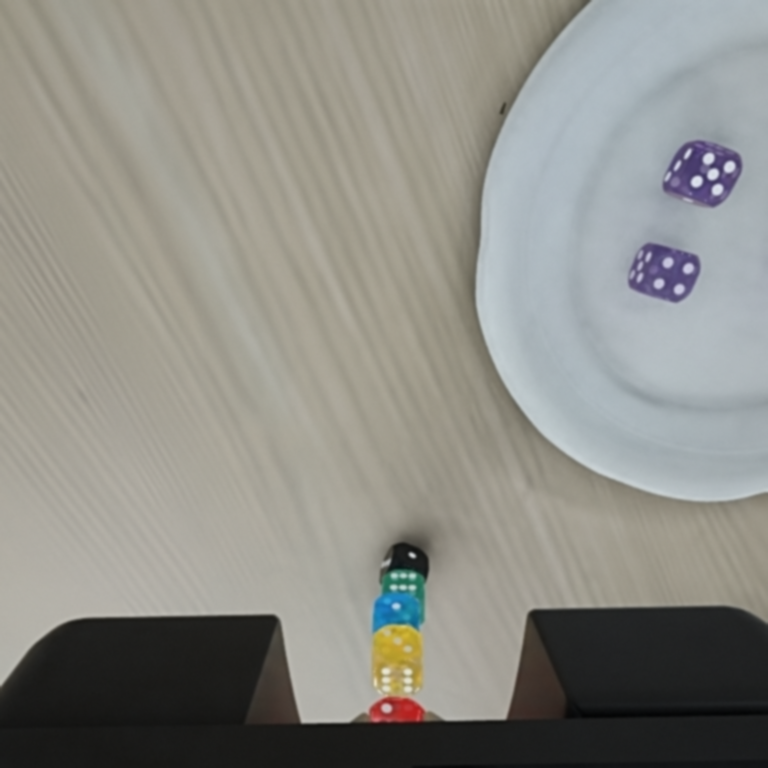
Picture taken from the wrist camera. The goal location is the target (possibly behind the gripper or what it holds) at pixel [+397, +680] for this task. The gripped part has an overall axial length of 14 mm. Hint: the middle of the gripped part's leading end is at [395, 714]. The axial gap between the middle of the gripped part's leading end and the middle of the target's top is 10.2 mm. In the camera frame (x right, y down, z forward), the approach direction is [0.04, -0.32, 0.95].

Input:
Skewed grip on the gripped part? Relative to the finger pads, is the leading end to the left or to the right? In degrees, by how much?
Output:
Hard to tell from this view: somewhere between 25 degrees left and 9 degrees right. I'd look again from closer, or from another side.

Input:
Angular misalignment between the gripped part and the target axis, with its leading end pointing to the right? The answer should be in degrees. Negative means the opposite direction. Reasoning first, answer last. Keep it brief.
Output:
Leading end at [395, 714]
10 mm back along its center line: [396, 752]
If it were straight, that would be at [394, 751]
The difference has a component of 2.0 px to the right
At about 4.19 px/mm, that's 2.0 / 4.19 = 0.5 mm
Its rear end leans asin(0.5 / 10) = 3° that way, so its leading end points to the left
Answer: -3

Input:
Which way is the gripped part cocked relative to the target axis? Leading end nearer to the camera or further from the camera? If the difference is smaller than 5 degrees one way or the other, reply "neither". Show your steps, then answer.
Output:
If it were straight, the gripped part would be seen about 49° from end-on
It's seen about 51° from end-on
Its rear end leans 51 - 49 = 2° further from the camera, so its leading end points nearer to the camera
Answer: neither
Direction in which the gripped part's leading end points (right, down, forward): [0.00, -0.36, 0.93]
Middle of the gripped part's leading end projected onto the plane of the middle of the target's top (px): [396, 682]
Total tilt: 3 degrees
